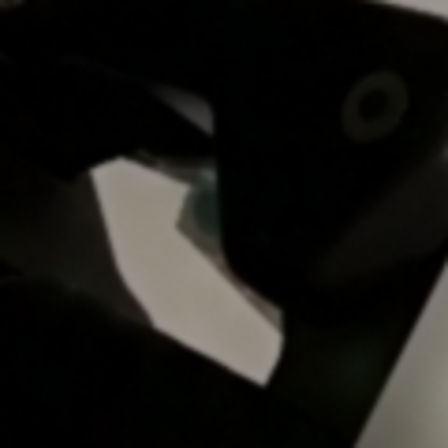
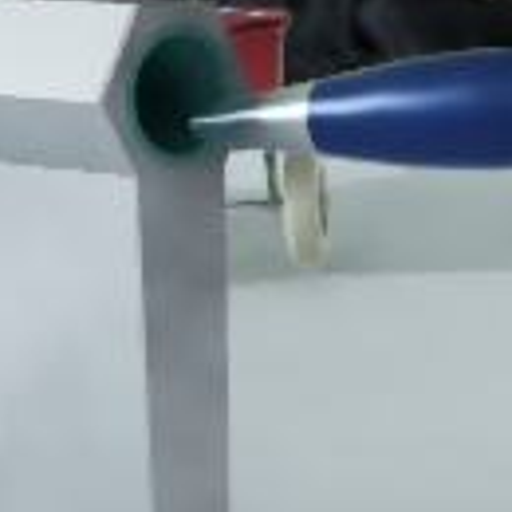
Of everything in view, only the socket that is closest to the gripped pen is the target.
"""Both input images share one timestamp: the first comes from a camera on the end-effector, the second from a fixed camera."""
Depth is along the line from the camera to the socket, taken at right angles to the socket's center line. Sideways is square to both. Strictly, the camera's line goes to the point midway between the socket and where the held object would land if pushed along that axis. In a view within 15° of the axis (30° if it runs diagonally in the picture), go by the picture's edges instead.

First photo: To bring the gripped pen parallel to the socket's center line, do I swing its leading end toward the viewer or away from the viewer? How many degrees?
toward, 2°

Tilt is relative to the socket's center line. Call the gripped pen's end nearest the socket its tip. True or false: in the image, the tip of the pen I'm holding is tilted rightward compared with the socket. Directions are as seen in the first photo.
True

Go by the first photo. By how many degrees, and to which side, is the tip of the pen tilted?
10° to the right

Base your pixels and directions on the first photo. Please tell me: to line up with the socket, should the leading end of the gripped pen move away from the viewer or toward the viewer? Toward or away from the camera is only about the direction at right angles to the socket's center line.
toward

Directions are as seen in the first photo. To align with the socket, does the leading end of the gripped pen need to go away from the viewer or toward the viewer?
toward

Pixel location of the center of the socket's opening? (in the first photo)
(233, 196)

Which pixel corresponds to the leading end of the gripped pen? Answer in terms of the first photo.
(218, 184)

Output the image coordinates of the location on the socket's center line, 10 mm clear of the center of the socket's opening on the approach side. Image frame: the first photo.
(199, 158)

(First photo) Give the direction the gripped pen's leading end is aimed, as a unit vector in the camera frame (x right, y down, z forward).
[0.64, 0.52, 0.57]

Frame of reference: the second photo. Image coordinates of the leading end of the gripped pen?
(198, 125)

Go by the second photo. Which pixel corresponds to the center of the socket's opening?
(180, 95)

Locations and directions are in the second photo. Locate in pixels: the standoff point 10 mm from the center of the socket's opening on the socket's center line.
(257, 101)

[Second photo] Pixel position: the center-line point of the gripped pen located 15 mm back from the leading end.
(328, 118)

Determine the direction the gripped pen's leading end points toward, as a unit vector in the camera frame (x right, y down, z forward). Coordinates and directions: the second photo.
[-0.94, 0.02, 0.35]

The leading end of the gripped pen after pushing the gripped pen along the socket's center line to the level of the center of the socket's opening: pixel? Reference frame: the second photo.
(195, 124)

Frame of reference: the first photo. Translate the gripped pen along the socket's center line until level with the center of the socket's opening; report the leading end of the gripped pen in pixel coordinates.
(219, 186)

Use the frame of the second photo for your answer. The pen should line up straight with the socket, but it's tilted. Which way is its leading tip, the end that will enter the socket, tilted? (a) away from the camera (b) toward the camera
b

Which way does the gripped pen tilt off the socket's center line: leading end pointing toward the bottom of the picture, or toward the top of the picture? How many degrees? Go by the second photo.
down, 7°

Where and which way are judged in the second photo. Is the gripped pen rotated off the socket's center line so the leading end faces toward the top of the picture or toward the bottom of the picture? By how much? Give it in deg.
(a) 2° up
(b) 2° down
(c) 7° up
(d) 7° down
d
